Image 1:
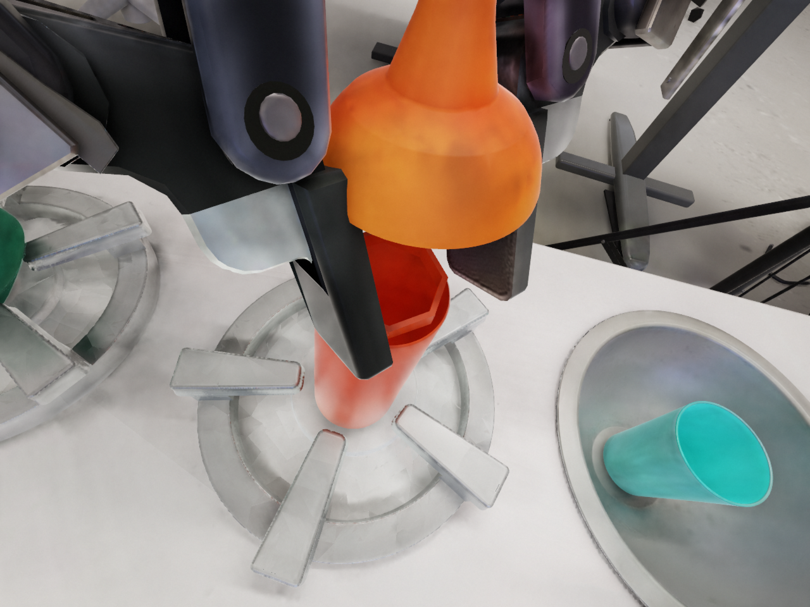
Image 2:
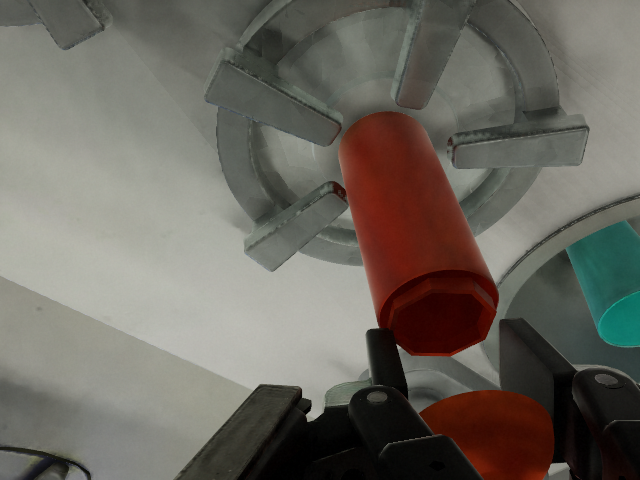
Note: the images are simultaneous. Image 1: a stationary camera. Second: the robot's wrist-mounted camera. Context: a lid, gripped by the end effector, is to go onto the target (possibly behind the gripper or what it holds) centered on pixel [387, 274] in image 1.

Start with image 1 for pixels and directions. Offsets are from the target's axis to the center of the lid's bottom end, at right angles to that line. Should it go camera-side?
No.
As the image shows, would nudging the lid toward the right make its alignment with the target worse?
Yes
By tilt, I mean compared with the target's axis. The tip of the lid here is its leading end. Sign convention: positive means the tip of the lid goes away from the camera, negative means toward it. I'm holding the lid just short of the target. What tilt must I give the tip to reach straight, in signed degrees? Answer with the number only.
4
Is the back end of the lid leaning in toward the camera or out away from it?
away
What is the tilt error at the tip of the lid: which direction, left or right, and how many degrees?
Right, 5°
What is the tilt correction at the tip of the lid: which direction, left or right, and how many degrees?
Left, 5°
